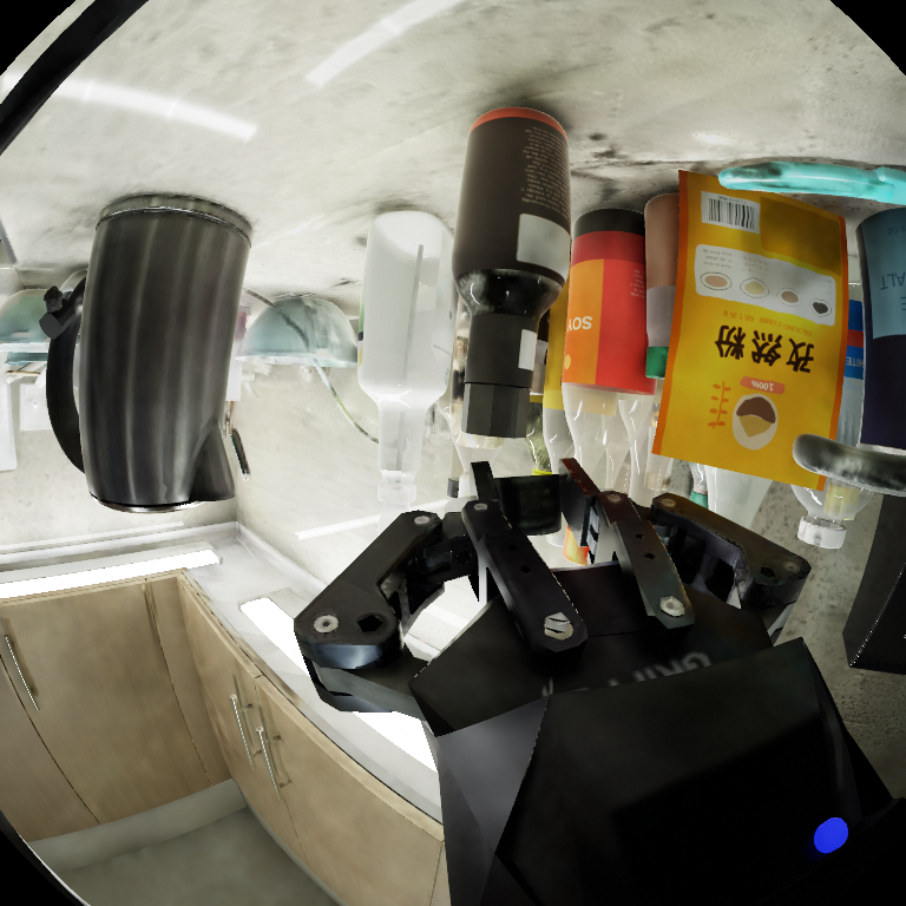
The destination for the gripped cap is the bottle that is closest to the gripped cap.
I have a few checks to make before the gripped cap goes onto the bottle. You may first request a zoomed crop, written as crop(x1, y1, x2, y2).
crop(370, 370, 610, 610)
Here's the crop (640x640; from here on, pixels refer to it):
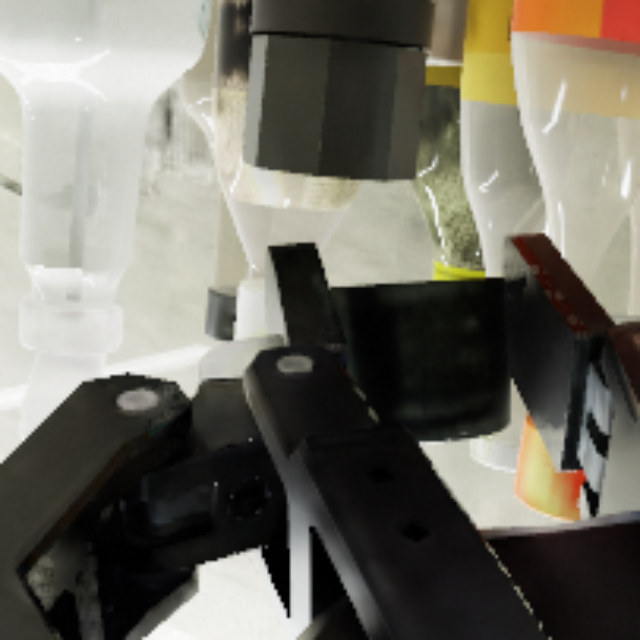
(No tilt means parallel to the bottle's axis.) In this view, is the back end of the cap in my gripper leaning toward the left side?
No
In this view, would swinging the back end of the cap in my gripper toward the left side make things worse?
No
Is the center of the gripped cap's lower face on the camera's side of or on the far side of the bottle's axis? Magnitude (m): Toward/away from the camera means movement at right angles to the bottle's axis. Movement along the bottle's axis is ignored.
Can't tell exactly from this view: somewhere between 0.0070 m to the camera's side and 0.0170 m to the far side. I'd look again from closer, or from another side.
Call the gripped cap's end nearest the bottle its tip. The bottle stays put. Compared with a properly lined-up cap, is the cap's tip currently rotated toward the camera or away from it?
The tip is rotated 11° away from the camera.
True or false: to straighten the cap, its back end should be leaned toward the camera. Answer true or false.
false
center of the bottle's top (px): [327, 170]
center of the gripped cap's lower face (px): [403, 283]
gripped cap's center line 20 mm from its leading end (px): [410, 406]
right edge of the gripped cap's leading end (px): [507, 276]
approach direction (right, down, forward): [0.08, -0.99, -0.14]
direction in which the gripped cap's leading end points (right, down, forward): [-0.06, -1.00, 0.08]
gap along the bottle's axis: 0.0166 m
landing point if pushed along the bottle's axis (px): [415, 181]
